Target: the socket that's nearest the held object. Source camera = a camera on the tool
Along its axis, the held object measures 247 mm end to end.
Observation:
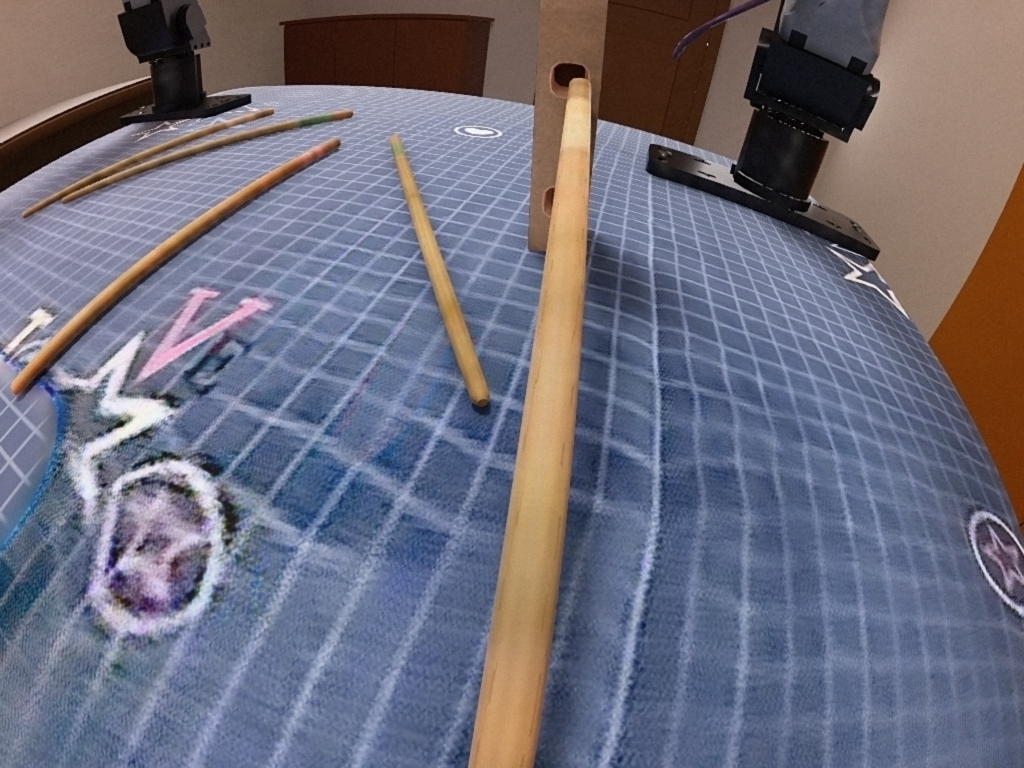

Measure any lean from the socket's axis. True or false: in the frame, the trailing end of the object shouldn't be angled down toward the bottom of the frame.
True
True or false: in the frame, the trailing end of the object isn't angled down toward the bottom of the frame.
False
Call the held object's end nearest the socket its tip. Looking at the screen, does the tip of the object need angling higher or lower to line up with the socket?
Lower
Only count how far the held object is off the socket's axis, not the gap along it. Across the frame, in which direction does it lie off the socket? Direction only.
right
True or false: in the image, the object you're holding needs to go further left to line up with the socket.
True
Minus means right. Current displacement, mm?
-3.3 mm
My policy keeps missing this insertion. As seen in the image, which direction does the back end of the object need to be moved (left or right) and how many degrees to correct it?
Right, 2 degrees
